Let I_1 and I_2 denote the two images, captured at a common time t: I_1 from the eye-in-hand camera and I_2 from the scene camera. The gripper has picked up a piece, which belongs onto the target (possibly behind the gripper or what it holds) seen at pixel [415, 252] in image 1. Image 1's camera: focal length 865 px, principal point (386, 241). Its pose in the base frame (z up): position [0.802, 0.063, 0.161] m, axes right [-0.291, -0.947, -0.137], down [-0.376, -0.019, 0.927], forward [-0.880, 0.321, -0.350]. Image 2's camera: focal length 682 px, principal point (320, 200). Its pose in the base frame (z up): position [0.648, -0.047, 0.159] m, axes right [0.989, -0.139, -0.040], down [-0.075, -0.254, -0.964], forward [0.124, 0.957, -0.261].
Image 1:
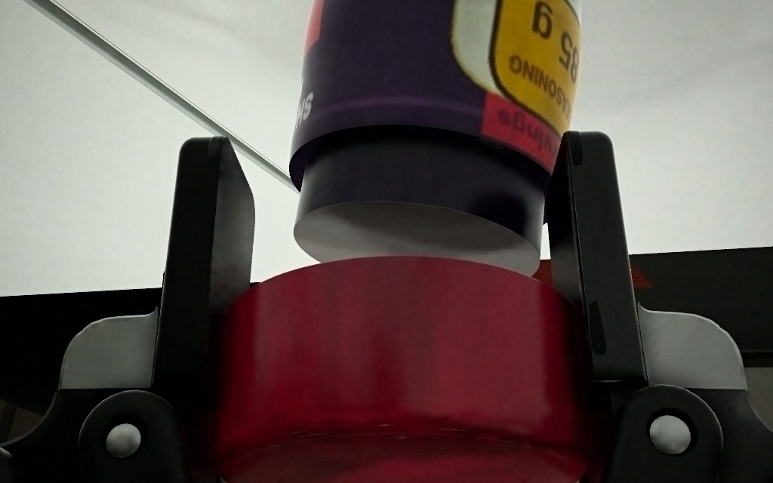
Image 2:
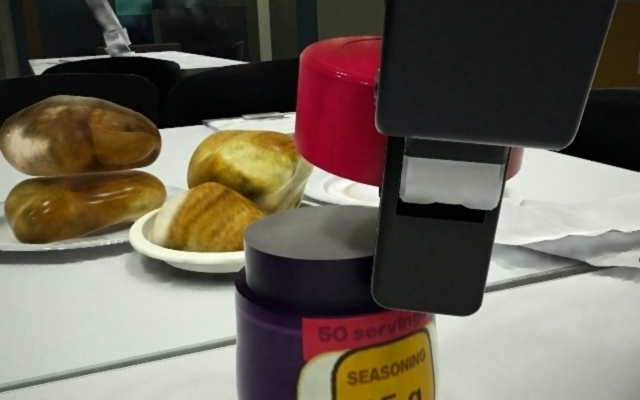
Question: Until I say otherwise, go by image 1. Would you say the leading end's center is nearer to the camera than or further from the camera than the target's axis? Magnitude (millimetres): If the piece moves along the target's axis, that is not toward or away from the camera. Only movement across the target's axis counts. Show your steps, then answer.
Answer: Image 1: leading end at (400, 333), target at (415, 252)
Image 2: leading end at (406, 148), target at (332, 228)
Let g be the gap along the axis, d the offset away from image 1's camera, and s the offset to the right in image 1
s ≈ -0.6 mm
In image 1 it looks 11.9 mm out along the axis: 0.94 g + 0.34 d = 11.9
In image 2 it looks 17.3 mm across the axis (right is positive): -0.99 d - 0.17 s = 17.3
Solving: g = 18.9 mm, d = -17.4 mm
=> Nearer, 17.4 mm
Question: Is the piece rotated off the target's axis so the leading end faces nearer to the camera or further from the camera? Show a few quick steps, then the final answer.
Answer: If it were straight, the piece would be seen about 75° from end-on
It's seen about 68° from end-on
Its tail end leans 75 - 68 = 7° nearer to the camera, so its leading end points further from the camera
=> Further
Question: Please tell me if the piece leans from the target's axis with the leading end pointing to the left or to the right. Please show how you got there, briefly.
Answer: Leading end at (400, 333)
20 mm back along its center line: (401, 474)
If it were straight, that would be at (381, 475)
The difference has a component of 19.5 px to the right
At about 7.44 px/mm, that's 19.5 / 7.44 = 2.6 mm
Its tail end leans asin(2.6 / 20) = 7° that way, so its leading end points to the left
=> Left
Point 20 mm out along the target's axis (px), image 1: (399, 367)
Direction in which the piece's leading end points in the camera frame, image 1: [0.00, -0.88, 0.47]
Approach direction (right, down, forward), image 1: [0.14, -0.93, 0.35]
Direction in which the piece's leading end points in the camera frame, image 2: [-0.06, 0.91, 0.40]
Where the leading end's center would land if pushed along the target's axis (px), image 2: (406, 229)
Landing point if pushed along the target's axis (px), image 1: (416, 212)
